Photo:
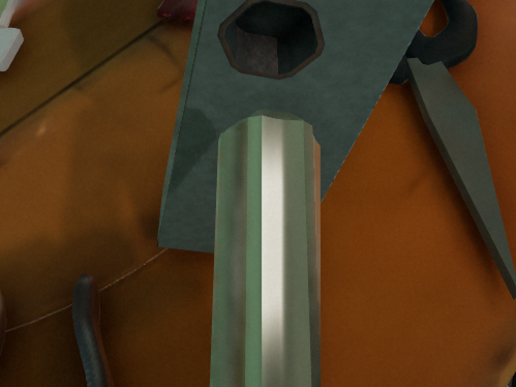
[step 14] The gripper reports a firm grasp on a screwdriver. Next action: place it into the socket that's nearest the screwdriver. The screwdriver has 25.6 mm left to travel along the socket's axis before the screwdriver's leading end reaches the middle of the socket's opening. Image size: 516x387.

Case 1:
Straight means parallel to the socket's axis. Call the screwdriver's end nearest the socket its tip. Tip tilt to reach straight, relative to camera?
10° away from the camera.

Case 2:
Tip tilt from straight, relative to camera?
10° toward the camera.

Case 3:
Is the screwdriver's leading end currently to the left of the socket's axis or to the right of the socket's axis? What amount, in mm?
0.6 mm left

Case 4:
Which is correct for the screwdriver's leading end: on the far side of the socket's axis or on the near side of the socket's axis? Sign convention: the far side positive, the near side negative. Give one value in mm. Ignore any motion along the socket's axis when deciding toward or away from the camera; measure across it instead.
-4.6

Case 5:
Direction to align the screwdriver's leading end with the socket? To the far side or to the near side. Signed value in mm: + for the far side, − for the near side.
4.6

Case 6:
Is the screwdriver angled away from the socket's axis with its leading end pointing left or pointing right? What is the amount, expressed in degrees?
1° right

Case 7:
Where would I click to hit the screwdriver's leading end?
[270, 126]

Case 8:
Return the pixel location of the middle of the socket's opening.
[271, 40]

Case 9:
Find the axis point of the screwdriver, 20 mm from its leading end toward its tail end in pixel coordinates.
[270, 245]

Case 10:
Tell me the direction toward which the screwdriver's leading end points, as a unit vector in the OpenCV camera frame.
[0.01, -0.90, 0.43]

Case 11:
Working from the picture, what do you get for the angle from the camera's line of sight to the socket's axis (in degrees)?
41

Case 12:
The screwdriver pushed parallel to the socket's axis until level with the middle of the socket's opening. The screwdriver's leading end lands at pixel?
[268, 20]

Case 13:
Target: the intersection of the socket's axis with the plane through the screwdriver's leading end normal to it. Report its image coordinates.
[274, 145]
